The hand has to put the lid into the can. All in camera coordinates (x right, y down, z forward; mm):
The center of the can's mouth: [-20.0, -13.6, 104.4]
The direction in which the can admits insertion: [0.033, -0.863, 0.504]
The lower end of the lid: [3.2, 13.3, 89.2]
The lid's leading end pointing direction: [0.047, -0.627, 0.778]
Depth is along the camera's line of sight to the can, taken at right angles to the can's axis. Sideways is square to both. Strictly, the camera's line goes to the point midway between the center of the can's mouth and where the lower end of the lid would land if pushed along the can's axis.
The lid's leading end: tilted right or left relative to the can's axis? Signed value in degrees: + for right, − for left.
3.4
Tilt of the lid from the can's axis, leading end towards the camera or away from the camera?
Away
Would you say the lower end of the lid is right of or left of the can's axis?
Right
